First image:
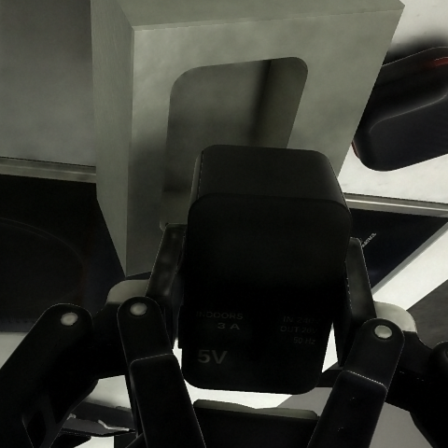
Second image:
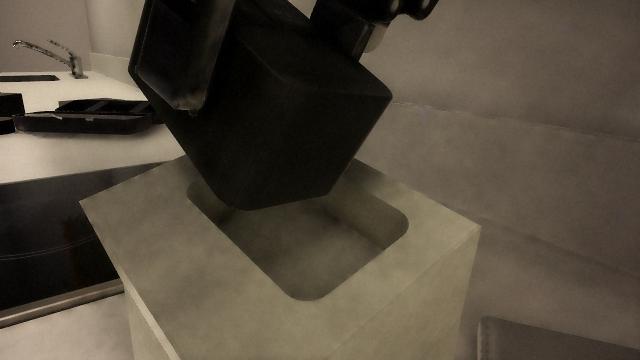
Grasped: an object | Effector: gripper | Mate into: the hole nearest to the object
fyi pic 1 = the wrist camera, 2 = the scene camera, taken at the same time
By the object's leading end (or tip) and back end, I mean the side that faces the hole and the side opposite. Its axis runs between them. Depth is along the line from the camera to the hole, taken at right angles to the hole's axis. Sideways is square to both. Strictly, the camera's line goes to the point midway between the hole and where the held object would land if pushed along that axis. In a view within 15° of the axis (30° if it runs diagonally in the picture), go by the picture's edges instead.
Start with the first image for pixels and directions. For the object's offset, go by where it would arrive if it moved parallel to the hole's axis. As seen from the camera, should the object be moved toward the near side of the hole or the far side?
near
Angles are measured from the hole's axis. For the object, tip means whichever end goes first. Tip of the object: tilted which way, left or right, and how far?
12° to the right
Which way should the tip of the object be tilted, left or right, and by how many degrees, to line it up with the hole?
Left, 12 degrees
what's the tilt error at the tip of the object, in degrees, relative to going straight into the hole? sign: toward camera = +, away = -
-29°
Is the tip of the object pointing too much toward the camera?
No
